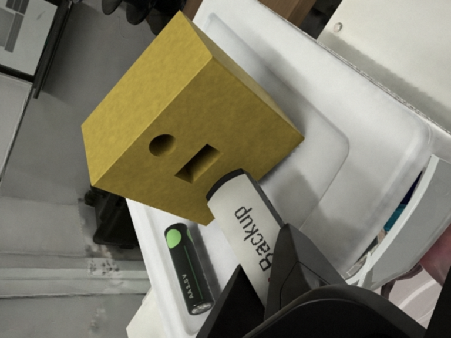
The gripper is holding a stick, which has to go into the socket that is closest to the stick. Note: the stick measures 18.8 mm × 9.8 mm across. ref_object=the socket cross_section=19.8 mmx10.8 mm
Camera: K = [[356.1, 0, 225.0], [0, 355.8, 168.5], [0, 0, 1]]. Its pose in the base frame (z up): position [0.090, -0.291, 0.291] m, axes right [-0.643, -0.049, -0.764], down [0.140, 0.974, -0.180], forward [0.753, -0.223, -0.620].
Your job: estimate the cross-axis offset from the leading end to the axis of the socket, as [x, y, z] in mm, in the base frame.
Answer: [4.1, 3.2, 4.0]

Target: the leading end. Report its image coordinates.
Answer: (225, 180)

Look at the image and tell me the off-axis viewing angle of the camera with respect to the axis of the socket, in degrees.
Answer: 48

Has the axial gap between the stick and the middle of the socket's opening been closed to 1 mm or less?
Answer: no

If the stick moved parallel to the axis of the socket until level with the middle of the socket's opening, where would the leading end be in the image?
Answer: (213, 157)

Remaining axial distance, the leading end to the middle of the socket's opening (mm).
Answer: 14 mm

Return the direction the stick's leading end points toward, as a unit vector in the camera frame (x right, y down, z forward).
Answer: [-0.47, -0.75, 0.47]

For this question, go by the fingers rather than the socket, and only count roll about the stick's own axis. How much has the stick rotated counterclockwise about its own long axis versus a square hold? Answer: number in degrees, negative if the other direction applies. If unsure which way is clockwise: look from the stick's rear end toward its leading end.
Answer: -14

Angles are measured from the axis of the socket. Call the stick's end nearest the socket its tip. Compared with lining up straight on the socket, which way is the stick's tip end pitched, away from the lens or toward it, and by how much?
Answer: Toward the lens, 12°

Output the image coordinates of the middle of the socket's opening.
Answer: (199, 164)

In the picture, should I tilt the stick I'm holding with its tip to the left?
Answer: No

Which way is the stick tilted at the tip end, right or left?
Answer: Left

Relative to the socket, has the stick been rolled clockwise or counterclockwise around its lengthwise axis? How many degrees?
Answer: 5° clockwise

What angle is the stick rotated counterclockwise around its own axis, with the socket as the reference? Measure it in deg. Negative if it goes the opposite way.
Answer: -5

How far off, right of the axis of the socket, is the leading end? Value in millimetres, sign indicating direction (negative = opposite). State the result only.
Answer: 7

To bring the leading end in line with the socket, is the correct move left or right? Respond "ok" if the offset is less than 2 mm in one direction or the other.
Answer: left

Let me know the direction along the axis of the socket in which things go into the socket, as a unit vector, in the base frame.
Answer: [0.62, -0.78, 0.00]

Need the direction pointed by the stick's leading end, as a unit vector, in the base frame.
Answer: [0.55, -0.81, 0.20]
